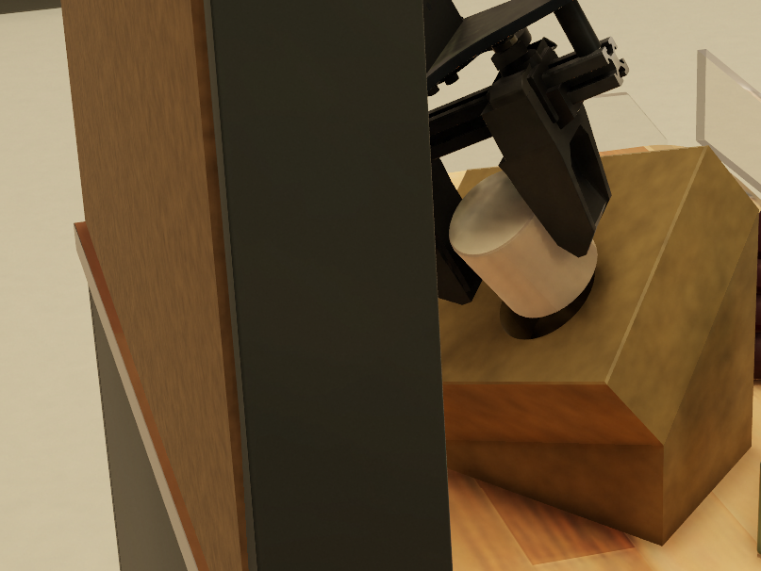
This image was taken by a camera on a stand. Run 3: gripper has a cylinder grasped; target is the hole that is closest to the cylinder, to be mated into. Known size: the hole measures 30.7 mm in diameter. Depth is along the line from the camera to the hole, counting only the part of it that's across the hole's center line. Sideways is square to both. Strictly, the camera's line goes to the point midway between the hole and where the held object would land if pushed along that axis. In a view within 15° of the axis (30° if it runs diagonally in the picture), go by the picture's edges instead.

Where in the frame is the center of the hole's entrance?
[546, 293]

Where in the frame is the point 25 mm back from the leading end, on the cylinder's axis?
[503, 221]

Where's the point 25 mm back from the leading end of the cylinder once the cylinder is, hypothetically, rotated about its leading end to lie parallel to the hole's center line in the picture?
[502, 219]

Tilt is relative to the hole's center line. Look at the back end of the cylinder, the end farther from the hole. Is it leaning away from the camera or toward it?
Toward it

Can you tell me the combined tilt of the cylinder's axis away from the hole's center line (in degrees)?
2 deg
